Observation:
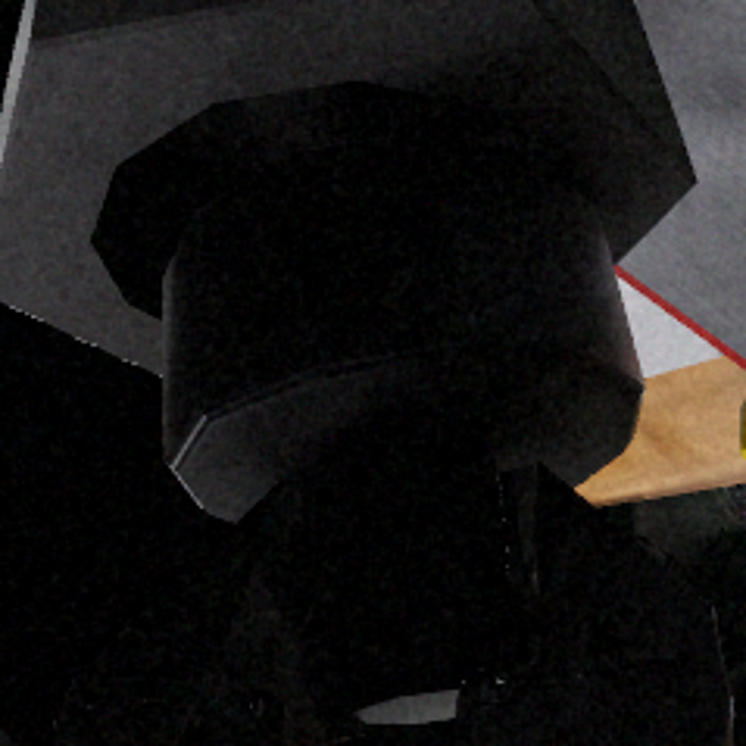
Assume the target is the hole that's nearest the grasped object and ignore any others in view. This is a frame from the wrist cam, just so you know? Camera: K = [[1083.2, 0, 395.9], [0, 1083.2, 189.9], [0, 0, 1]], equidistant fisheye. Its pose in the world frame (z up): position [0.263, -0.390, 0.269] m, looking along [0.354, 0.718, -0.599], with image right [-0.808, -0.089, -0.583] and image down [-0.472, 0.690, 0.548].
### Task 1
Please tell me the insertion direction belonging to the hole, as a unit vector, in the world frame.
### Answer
[0.67, -0.11, -0.73]

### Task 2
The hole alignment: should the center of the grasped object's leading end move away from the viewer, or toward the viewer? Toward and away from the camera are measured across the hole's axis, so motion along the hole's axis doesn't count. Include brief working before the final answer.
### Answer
Leading end at (383, 265), hole at (327, 242)
Gap along the axis ≈ 2.2 mm
Pushed straight in, it lands at (382, 252)
Its miss has a component of 15.3 px away from the viewer
Scale that way ≈ 4.1 px/mm
Offset = 15.3 / 4.1 = 3.7 mm
Final answer: toward

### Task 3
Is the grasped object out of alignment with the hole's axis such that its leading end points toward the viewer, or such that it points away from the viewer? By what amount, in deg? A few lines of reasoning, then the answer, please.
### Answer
Leading end at (383, 265)
50 mm back along its center line: (433, 623)
If it were straight, that would be at (428, 624)
The difference has a component of 0.3 px toward the viewer
At about 2.02 px/mm, that's 0.3 / 2.02 = 0.1 mm
Its back end leans asin(0.1 / 50) = 0° that way
Final answer: 0 degrees

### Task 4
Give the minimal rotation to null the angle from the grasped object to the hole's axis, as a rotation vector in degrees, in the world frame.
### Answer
[0, 1, 0]

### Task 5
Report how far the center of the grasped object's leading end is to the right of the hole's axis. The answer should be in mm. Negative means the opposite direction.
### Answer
+7.3

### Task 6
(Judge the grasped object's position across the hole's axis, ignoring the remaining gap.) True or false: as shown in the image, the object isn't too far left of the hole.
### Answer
True
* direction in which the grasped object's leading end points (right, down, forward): [-0.12, -0.79, 0.60]
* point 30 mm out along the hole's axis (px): (346, 446)
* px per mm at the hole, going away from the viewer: 4.2
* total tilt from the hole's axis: 1 degree
